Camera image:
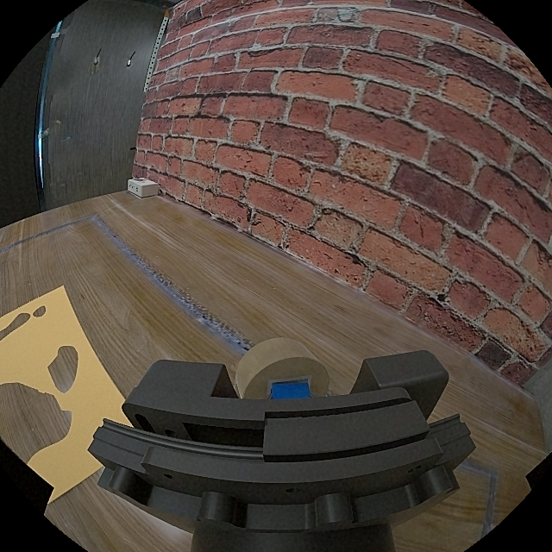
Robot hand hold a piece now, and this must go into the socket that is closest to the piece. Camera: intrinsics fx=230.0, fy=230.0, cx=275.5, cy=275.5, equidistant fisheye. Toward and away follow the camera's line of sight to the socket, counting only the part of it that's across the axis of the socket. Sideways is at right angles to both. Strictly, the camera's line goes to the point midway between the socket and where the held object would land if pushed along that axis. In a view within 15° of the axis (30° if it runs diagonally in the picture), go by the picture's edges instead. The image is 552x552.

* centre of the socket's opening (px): (288, 395)
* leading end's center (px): (290, 395)
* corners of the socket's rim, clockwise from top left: (271, 382), (308, 378), (302, 406), (268, 411)
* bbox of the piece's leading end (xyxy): [271, 381, 308, 407]
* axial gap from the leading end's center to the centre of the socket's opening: 4.6 mm
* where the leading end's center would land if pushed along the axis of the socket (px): (288, 392)

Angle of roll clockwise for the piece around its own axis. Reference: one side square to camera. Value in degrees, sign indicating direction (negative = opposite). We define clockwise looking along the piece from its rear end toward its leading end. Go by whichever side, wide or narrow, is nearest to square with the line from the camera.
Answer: 1

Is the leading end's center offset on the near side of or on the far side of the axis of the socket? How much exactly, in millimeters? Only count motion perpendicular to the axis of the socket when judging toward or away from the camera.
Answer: 3.3 mm to the near side

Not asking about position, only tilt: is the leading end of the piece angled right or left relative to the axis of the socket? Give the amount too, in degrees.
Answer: 18° right

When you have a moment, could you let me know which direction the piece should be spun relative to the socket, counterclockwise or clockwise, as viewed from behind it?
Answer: Clockwise
